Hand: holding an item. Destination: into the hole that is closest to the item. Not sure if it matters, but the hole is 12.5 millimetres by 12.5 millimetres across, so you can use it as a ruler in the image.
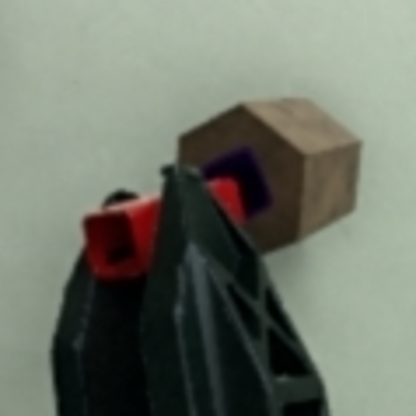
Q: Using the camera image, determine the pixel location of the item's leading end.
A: [221, 204]
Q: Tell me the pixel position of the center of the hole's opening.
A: [235, 187]
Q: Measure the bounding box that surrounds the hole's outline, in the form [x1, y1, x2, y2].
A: [202, 148, 270, 223]
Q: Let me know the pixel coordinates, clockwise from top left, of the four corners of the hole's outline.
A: [202, 170], [247, 148], [270, 204], [223, 223]
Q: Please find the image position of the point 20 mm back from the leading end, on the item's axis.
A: [164, 225]
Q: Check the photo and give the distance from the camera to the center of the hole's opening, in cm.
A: 13.2 cm
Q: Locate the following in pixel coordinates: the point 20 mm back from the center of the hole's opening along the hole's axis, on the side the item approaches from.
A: [183, 202]
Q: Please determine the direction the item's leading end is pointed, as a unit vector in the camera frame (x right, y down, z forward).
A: [0.55, -0.17, 0.81]
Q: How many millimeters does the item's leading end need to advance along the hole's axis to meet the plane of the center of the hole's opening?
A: 7.2 mm
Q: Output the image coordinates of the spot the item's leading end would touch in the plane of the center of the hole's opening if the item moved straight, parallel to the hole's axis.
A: [238, 199]
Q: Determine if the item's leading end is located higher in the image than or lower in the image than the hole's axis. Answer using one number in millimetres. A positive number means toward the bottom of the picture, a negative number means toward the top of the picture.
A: +2.6
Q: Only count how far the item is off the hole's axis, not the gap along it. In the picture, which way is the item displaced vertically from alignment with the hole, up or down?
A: Down
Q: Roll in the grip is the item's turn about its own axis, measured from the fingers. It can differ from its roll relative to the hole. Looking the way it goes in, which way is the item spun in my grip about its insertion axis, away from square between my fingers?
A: Clockwise
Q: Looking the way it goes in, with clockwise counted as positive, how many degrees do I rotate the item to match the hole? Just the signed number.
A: -13
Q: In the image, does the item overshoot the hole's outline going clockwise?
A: Yes.
